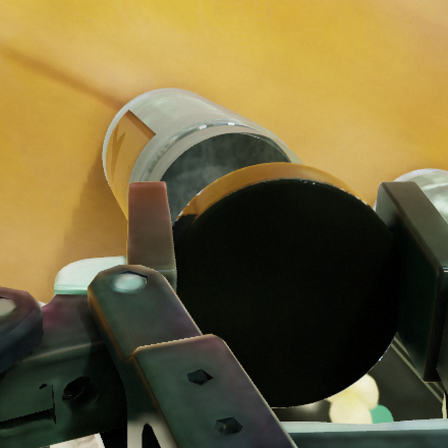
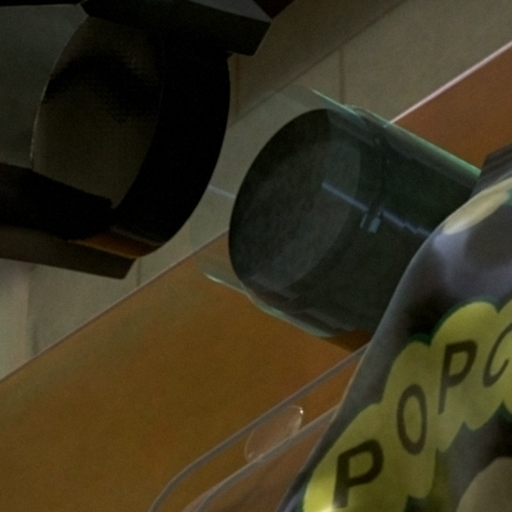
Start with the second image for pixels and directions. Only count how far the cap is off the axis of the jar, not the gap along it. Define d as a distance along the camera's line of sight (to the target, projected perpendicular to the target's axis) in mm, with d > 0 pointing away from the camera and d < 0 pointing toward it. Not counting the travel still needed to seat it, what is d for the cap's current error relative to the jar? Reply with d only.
-4.5
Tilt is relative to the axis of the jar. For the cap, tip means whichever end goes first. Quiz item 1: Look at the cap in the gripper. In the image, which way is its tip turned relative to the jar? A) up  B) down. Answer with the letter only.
A
